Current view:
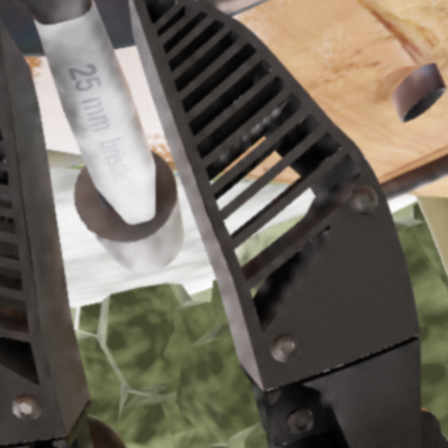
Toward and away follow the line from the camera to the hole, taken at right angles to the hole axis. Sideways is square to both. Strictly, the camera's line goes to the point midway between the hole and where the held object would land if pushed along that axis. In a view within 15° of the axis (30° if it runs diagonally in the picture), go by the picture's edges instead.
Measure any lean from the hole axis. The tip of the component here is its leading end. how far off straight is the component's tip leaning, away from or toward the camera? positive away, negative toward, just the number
-6°

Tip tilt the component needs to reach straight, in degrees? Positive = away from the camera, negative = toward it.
+6°

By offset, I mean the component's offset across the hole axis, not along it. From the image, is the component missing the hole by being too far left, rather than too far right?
No

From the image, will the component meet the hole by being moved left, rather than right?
Yes

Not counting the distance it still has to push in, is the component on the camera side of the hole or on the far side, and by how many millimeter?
On the camera side, 8.4 mm.

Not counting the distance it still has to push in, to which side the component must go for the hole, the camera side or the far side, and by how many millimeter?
To the far side, 8.4 mm.
